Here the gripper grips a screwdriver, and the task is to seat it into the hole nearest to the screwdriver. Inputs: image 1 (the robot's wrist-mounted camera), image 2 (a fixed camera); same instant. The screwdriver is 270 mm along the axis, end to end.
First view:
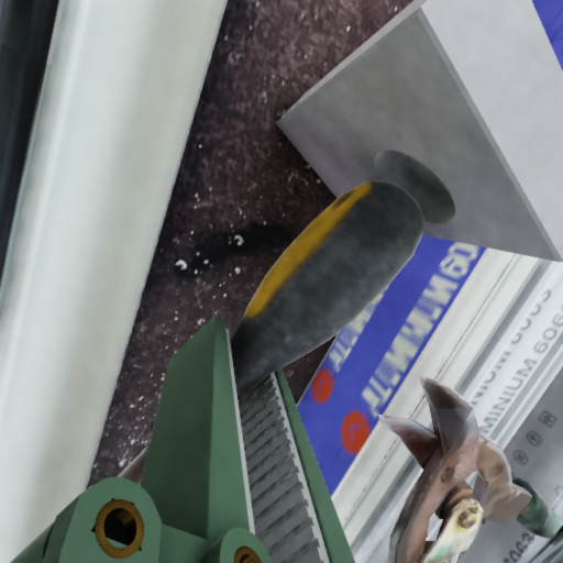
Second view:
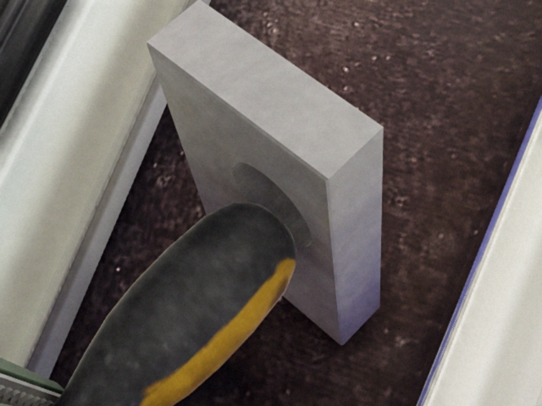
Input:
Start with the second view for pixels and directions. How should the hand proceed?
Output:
Tilt the screwdriver's rear end 3° toward the top of the picture, pivoting on its leading end. Move the screwdriver 4.1 mm toward the top of the picture and 3.5 mm nearer to the camera. Then guide it straight in.
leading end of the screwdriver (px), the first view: (404, 195)
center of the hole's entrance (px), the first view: (411, 188)
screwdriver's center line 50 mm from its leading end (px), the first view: (299, 306)
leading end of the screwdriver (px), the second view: (277, 220)
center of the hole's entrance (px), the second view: (271, 205)
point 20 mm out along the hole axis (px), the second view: (219, 254)
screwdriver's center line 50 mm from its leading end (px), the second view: (150, 353)
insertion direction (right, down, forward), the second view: [0.70, -0.66, 0.29]
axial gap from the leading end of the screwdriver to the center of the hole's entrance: 0.7 mm
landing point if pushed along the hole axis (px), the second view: (278, 218)
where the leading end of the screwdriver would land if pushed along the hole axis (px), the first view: (406, 194)
